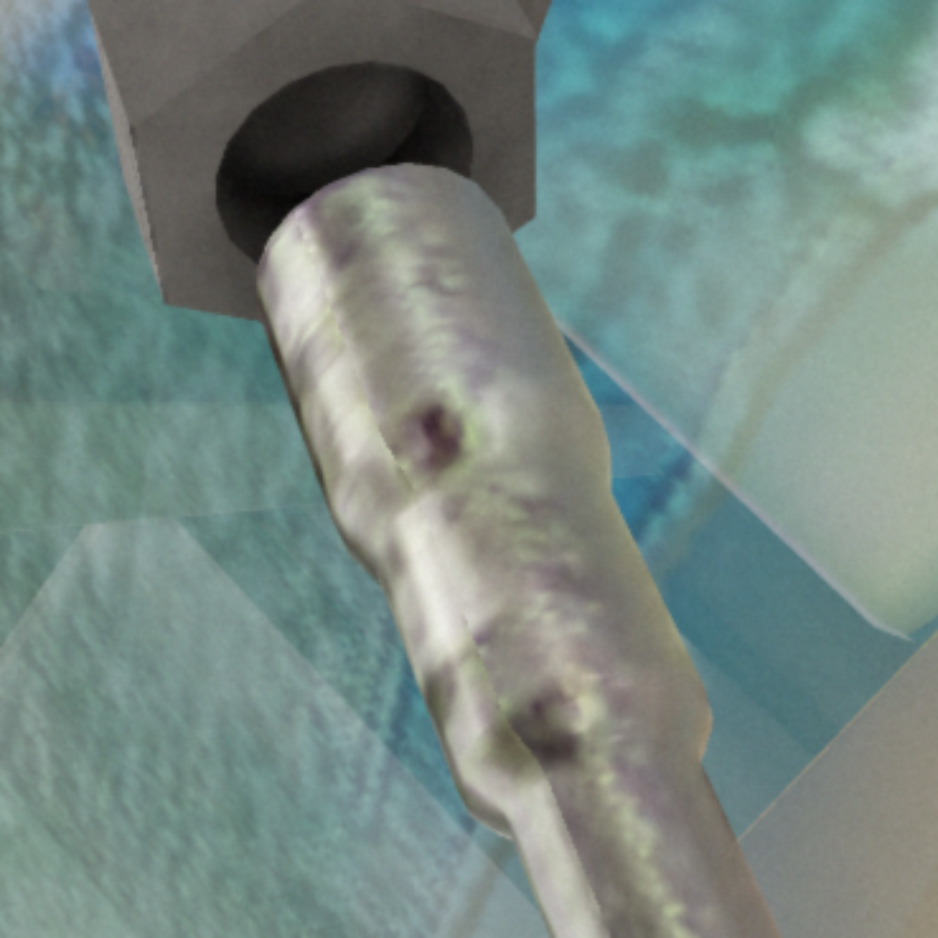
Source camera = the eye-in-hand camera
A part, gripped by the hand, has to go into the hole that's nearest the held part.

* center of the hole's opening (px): [346, 175]
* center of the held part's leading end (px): [380, 265]
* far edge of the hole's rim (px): [385, 265]
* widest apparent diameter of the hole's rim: 266 px
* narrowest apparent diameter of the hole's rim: 204 px
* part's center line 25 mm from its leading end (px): [460, 458]
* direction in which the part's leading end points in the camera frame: [-0.29, -0.73, 0.62]
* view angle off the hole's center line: 41°
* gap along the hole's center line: 11.1 mm
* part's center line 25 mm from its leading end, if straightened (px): [463, 455]
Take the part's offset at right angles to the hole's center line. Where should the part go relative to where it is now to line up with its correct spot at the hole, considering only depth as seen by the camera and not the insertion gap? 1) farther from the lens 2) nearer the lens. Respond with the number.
2
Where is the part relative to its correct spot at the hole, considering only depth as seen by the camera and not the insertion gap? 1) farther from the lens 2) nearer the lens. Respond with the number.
1
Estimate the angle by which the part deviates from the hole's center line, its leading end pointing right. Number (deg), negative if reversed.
1
